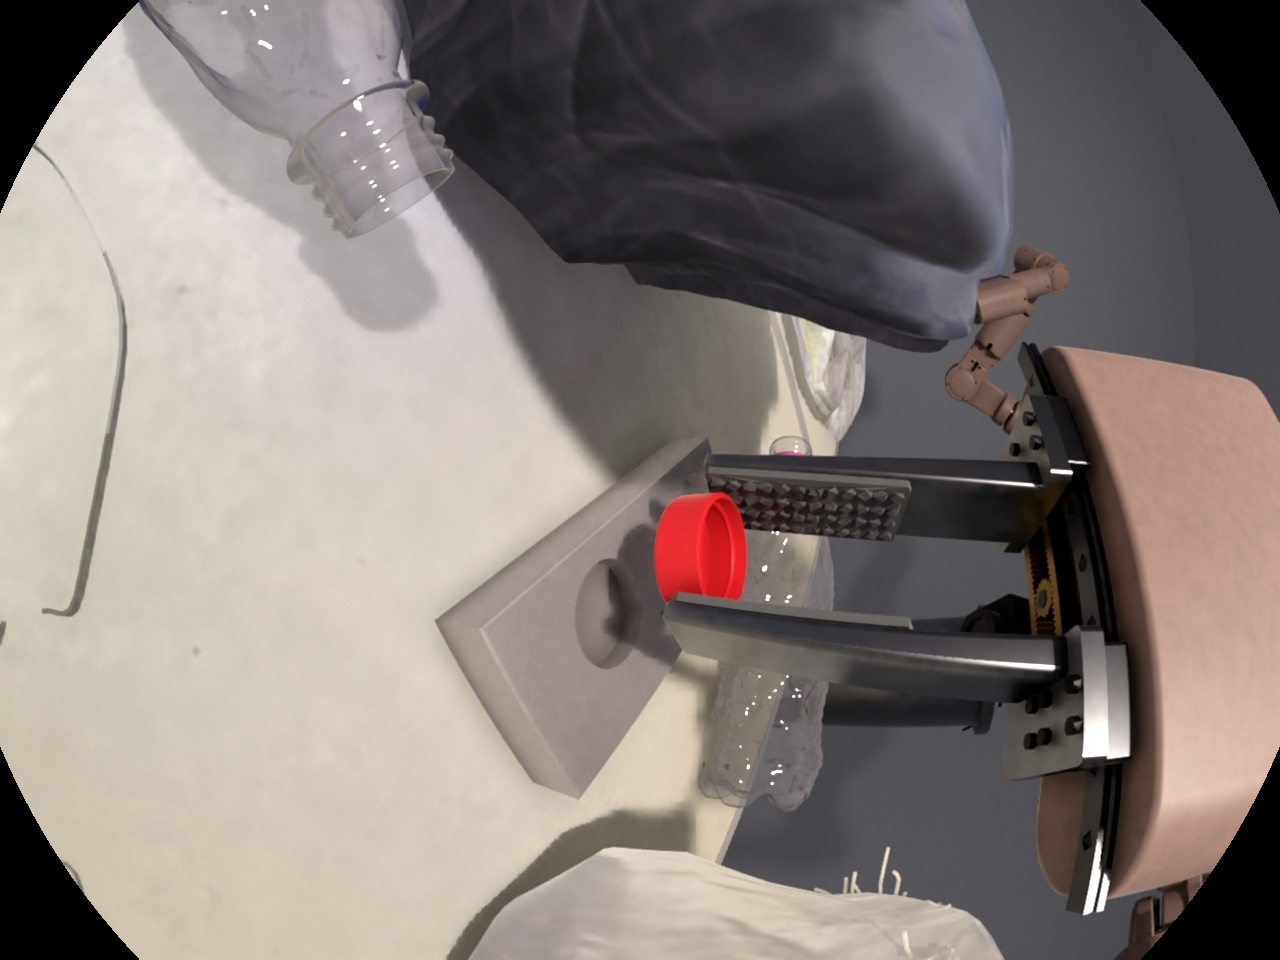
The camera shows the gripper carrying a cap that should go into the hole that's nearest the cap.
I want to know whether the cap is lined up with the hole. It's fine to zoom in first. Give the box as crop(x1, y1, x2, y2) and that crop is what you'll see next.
crop(470, 340, 860, 730)
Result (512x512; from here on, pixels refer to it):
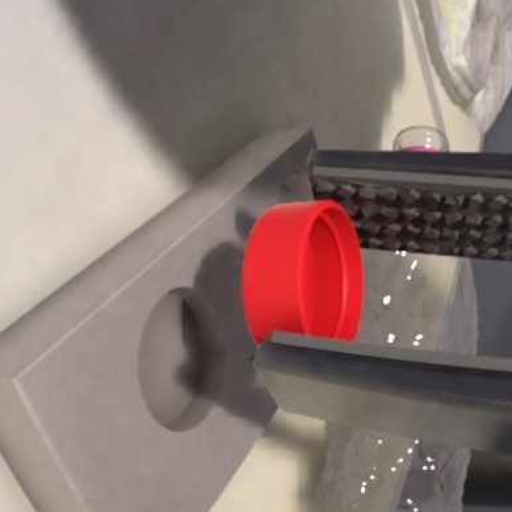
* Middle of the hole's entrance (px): [185, 359]
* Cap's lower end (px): [280, 283]
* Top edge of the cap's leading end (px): [281, 205]
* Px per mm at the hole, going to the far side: 2.8
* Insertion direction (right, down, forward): [-0.84, 0.11, 0.54]
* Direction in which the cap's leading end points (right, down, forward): [-0.84, 0.09, 0.54]
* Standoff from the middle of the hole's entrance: 23 mm
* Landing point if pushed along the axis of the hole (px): [182, 286]
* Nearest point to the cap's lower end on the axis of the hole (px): [283, 364]
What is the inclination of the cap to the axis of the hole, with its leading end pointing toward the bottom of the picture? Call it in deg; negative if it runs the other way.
-1
